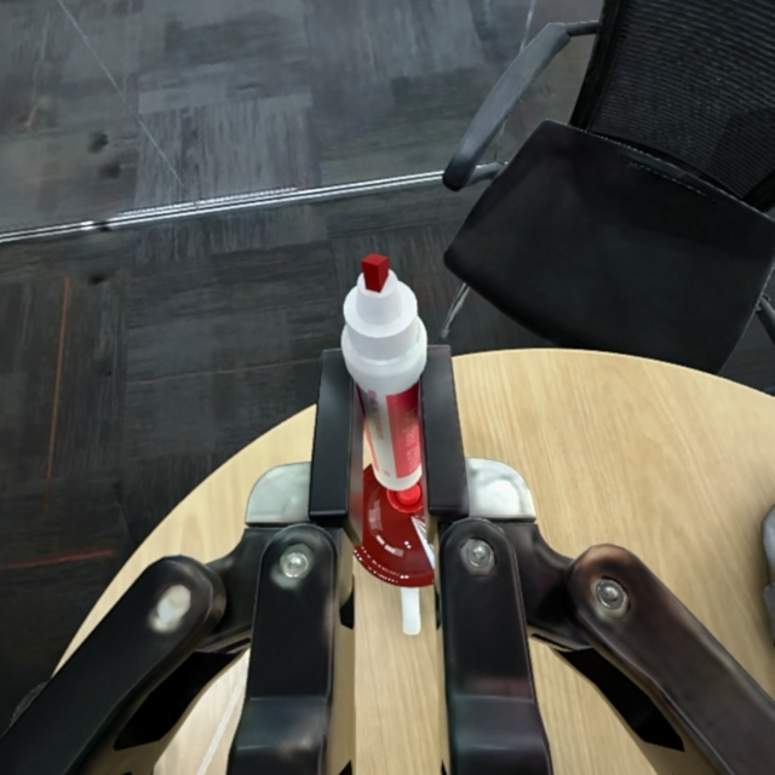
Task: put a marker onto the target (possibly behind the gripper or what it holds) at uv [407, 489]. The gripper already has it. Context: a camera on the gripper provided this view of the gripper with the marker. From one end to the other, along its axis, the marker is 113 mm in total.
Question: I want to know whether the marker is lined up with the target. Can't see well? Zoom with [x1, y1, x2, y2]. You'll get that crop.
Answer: [350, 420, 480, 550]
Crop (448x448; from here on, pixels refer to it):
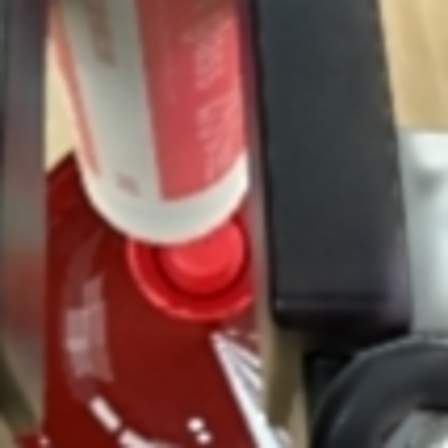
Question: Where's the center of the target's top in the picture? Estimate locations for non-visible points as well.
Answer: (200, 240)
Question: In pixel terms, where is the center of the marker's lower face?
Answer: (166, 162)
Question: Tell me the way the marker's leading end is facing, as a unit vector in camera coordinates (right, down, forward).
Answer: [0.05, 0.44, 0.90]
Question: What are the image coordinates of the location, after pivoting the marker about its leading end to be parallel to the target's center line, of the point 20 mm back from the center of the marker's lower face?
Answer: (161, 134)
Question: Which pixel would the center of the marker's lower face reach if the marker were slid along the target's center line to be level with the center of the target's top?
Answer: (172, 191)
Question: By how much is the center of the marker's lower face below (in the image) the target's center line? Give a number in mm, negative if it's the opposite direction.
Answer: -6
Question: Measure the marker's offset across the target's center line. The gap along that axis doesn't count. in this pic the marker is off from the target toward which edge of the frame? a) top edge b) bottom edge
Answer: a
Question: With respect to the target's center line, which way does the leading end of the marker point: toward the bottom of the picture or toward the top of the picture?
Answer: Down
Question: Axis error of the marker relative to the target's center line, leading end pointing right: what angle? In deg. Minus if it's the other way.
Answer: 0
